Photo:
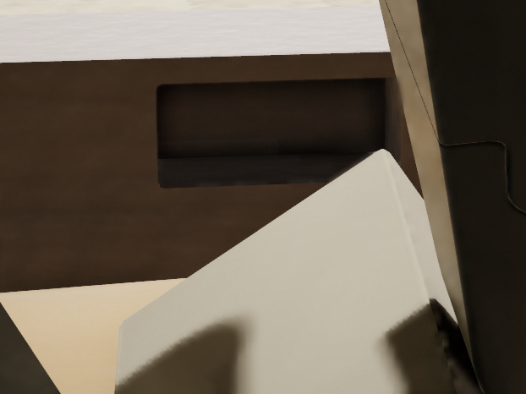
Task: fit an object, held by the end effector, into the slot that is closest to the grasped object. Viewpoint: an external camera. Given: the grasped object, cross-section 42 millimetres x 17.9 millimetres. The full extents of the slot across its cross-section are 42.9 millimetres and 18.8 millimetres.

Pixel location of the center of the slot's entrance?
[279, 132]
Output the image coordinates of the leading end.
[288, 286]
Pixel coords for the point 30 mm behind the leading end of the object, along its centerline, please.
[301, 380]
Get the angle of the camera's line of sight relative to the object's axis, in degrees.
22 degrees
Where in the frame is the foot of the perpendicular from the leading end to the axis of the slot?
[351, 321]
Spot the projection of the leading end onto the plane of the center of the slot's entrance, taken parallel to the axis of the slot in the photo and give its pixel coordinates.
[232, 105]
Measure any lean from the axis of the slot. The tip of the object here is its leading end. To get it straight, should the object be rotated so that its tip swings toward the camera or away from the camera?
Away from the camera
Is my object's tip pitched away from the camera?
No.
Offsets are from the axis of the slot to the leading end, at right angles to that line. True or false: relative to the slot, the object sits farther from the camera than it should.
False
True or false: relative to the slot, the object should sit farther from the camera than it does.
True
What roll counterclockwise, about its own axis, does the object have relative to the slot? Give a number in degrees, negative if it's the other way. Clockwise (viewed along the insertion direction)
34
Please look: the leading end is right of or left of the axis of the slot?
left
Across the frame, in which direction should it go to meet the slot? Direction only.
right
